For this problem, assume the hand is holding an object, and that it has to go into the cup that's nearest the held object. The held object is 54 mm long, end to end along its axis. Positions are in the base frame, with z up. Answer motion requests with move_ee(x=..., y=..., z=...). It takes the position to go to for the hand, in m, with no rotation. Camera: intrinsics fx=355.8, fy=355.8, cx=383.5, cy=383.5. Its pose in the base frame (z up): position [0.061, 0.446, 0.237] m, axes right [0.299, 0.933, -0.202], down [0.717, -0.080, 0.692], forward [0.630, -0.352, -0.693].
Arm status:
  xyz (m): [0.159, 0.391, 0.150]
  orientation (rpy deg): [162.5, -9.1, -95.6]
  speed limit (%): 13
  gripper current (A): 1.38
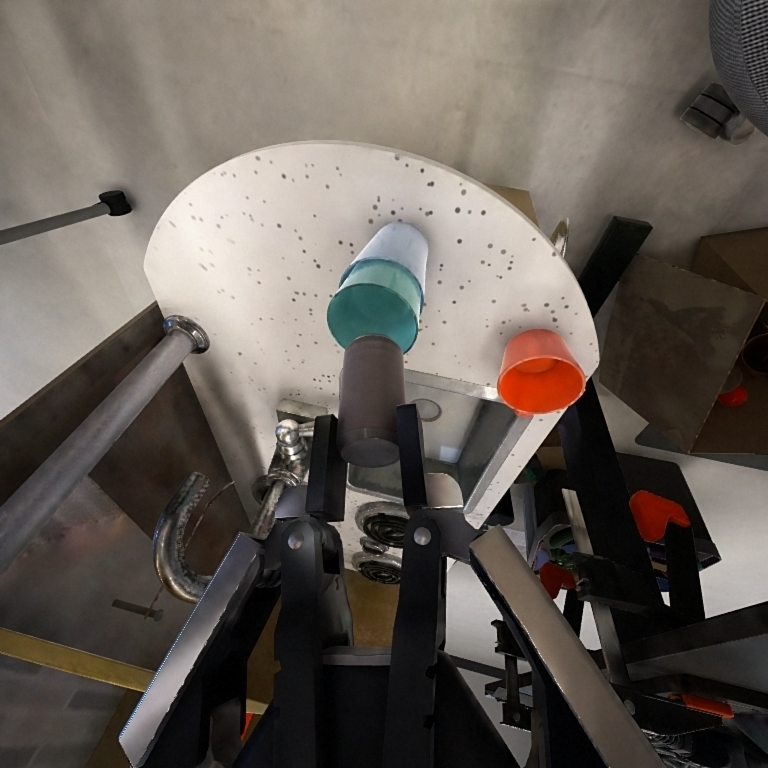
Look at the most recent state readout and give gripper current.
1.38 A
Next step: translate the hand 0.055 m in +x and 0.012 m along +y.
move_ee(x=0.214, y=0.403, z=0.150)
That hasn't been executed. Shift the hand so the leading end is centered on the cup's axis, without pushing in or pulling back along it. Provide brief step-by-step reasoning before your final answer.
Now at [0.159, 0.391, 0.150]
Move by [-0.002, -0.005, 0.000]
x: 0.159 - 0.002 = 0.157
y: 0.391 - 0.005 = 0.386
z: 0.150 + 0.000 = 0.150
Answer: move_ee(x=0.157, y=0.386, z=0.150)
